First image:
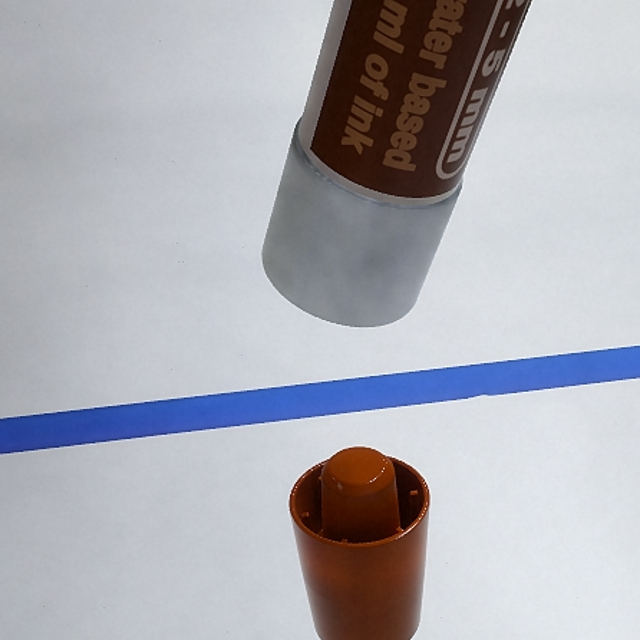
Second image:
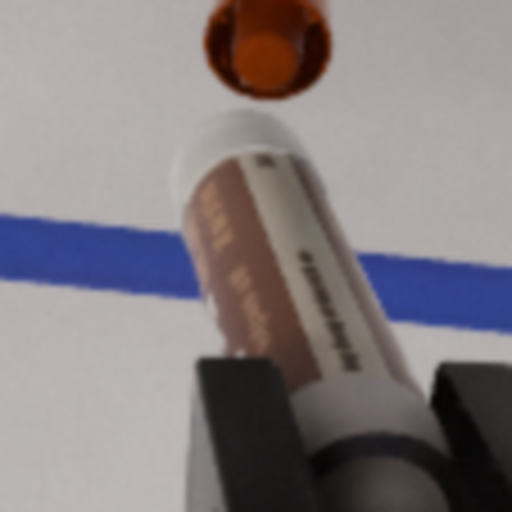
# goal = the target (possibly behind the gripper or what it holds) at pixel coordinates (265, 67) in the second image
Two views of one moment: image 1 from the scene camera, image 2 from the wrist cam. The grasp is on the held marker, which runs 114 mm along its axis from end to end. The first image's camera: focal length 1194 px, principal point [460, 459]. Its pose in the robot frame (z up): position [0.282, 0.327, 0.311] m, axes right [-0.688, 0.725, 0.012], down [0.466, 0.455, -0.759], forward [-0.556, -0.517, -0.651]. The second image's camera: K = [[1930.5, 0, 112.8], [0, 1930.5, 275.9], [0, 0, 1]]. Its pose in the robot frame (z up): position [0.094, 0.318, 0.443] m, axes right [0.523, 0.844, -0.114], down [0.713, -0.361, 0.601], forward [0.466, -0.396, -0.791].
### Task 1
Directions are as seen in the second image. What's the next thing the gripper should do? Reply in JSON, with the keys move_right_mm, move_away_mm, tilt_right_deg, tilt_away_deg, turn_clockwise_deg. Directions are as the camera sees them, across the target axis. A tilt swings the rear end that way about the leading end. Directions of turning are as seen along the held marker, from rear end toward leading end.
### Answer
{"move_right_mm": 1.8, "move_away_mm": -0.5, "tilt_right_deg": -9, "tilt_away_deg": 17, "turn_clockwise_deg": 0}
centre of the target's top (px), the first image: [357, 464]
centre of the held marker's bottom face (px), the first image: [340, 273]
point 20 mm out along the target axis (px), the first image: [349, 331]
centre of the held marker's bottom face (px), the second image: [240, 177]
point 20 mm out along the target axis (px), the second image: [257, 146]
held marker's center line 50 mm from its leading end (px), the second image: [297, 327]
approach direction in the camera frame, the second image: [0.11, -0.60, 0.79]
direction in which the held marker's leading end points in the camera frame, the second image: [-0.06, -0.36, 0.93]
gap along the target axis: 0.0267 m
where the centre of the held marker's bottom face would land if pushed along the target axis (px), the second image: [252, 68]
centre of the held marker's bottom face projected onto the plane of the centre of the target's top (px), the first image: [352, 455]

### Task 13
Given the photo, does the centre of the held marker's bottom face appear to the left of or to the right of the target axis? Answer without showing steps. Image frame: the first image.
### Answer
left

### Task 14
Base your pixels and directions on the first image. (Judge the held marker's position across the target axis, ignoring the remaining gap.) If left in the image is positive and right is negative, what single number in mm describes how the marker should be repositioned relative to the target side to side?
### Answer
-0.6 mm

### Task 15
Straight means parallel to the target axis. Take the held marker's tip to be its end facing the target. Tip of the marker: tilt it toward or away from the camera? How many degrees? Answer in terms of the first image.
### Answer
Toward, 7°

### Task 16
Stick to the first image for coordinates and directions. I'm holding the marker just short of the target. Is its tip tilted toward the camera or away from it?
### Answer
Away from the camera.

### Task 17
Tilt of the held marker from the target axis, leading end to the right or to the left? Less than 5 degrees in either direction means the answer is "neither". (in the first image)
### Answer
left
